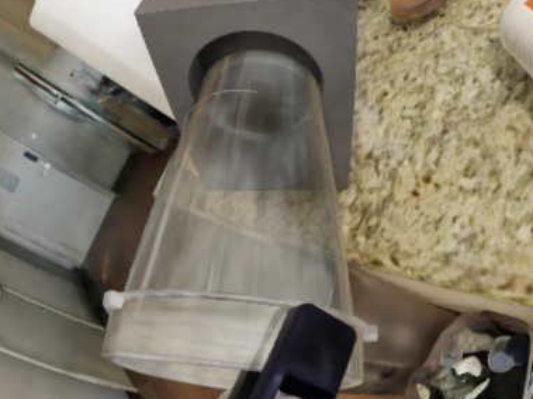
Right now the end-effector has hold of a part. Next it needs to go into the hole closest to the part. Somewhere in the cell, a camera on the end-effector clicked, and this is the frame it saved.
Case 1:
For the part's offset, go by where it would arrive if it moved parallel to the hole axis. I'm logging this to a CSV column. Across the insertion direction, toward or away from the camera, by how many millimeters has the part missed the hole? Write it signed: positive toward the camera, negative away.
-3.6
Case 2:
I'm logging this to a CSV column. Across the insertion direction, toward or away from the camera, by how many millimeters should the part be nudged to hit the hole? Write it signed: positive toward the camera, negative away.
3.6
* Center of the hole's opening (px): [255, 88]
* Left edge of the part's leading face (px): [202, 88]
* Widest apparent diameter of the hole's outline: 136 px
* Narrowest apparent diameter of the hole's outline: 102 px
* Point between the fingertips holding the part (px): [312, 321]
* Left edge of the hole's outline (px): [188, 79]
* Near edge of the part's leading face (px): [266, 48]
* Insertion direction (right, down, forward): [0.09, -0.75, 0.66]
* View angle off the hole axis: 42 deg
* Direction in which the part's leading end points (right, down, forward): [0.07, -0.75, 0.66]
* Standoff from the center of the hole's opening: 2.1 mm
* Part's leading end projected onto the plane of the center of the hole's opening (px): [260, 93]
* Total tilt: 1 deg
